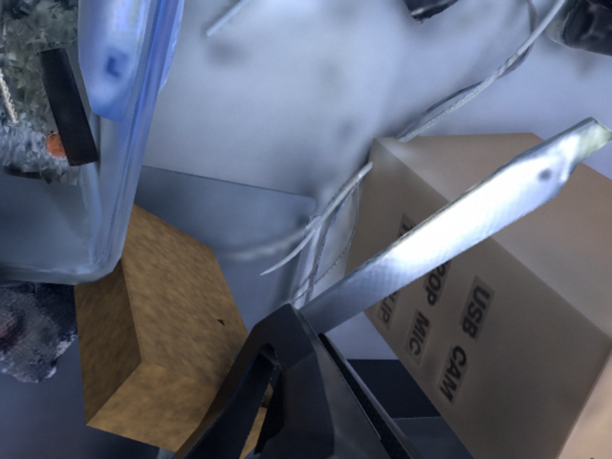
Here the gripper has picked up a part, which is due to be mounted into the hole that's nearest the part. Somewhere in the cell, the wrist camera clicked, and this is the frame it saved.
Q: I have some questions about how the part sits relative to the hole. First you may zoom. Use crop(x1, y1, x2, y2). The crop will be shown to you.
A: crop(160, 230, 330, 400)
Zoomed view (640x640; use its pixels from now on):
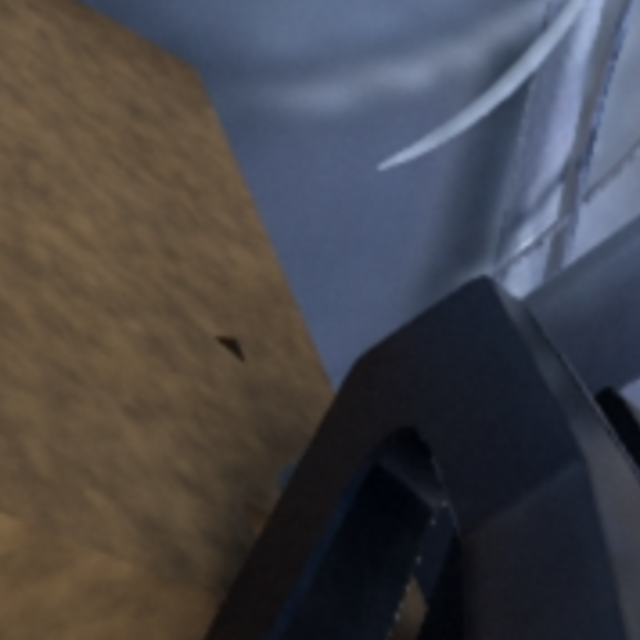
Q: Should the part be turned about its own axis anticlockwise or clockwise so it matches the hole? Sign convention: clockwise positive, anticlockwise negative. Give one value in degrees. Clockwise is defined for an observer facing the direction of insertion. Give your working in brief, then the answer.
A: Across its leading end, its midline runs from [271, 479] to [352, 544]
Matched to the hole, that would run from [272, 489] to [352, 534]
So it's rolled about 13° clockwise
Answer: -13
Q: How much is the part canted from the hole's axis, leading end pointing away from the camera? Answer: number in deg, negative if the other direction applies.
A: 8
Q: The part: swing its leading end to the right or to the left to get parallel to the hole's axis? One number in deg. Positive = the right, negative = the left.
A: 13
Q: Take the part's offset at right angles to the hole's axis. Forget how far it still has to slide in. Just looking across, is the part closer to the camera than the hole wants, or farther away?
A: farther away
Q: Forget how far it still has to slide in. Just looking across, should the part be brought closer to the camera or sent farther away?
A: closer
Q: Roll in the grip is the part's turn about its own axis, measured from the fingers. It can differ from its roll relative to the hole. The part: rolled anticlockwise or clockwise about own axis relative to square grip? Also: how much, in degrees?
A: 0°
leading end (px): [312, 512]
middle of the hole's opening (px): [308, 545]
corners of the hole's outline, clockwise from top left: [241, 499], [357, 550], [373, 589], [255, 538]
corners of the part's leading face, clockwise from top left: [272, 469], [352, 535], [351, 553], [271, 488]
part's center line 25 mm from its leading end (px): [558, 354]
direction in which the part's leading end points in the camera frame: [-0.78, 0.54, 0.32]
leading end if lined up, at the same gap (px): [317, 534]
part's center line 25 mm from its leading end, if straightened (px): [520, 287]
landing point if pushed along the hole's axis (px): [303, 522]
